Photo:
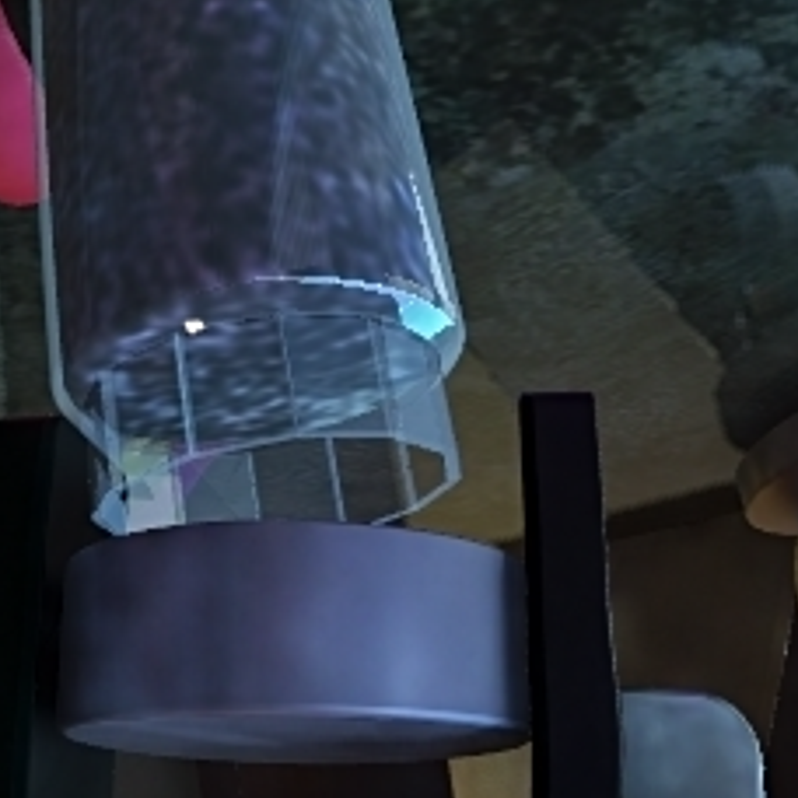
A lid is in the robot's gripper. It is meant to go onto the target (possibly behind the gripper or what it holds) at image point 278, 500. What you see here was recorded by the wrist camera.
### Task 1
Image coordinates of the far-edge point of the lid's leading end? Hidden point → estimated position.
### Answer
(305, 626)
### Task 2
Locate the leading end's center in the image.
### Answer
(299, 582)
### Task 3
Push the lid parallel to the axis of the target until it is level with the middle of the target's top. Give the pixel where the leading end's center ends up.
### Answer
(283, 484)
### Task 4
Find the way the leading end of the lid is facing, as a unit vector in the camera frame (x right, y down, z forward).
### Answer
[0.01, -0.94, 0.34]
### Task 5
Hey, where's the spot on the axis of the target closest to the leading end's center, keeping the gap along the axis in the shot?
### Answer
(293, 594)
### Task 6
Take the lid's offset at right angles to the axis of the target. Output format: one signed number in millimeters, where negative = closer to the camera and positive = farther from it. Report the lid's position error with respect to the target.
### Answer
-5
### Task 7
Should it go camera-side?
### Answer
No.
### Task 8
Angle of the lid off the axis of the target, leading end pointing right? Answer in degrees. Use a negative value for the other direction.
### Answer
10
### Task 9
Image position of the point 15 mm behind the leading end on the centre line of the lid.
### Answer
(296, 744)
